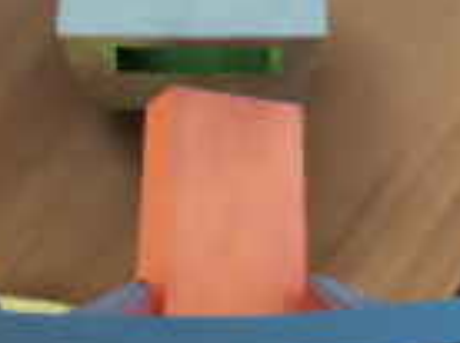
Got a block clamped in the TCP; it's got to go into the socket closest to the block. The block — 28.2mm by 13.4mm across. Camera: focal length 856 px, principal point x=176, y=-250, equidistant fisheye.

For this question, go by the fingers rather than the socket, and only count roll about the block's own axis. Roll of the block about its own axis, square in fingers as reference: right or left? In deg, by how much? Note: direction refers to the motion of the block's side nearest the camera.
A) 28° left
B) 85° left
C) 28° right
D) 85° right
C
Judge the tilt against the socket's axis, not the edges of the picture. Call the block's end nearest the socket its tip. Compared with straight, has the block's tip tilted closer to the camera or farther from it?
Farther from the camera.
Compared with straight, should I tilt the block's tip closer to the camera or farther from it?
Closer to the camera.
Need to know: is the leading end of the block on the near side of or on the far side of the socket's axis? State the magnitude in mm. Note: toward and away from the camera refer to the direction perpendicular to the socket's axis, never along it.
Can't tell exactly from this view: somewhere between 9.0 mm to the near side and 2.0 mm to the far side. I'd look again from closer, or from another side.
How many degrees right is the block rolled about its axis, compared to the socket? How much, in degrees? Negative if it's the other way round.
+26
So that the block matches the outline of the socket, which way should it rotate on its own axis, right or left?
left
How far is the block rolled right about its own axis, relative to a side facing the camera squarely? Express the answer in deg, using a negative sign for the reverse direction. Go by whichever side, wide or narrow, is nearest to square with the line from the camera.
+27
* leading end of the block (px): x=224, y=105
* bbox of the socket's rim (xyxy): [106, 46, 277, 72]
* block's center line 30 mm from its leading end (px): x=222, y=251
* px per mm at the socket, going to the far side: 1.4
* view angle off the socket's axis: 73°
